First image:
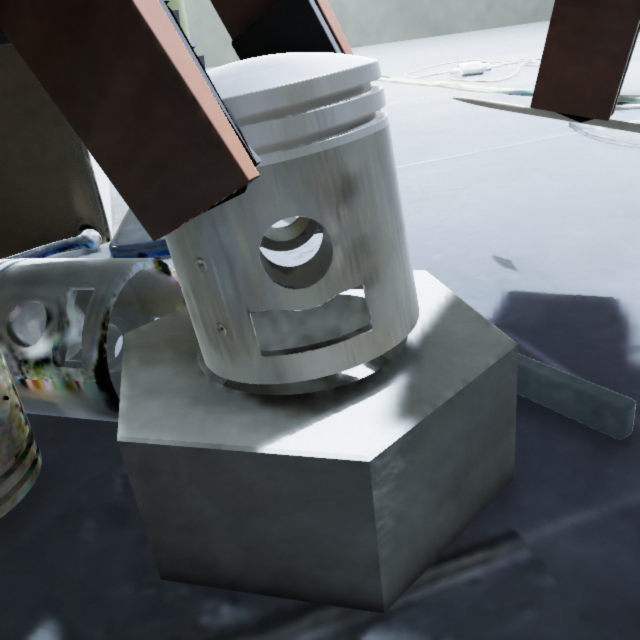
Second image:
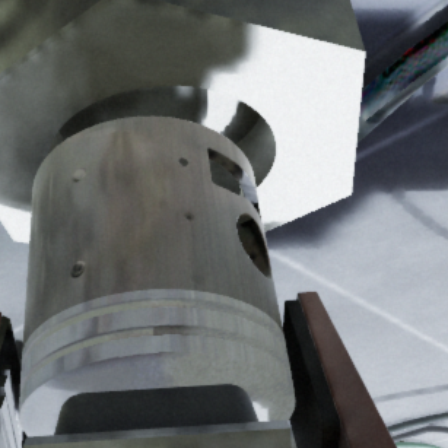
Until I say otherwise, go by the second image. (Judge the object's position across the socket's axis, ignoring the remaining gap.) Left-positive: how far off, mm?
5 mm

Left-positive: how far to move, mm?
-5 mm

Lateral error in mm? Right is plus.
-5 mm

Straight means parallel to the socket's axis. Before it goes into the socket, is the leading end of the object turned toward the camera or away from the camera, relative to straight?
away

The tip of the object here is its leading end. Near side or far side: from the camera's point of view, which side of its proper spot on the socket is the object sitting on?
Far side
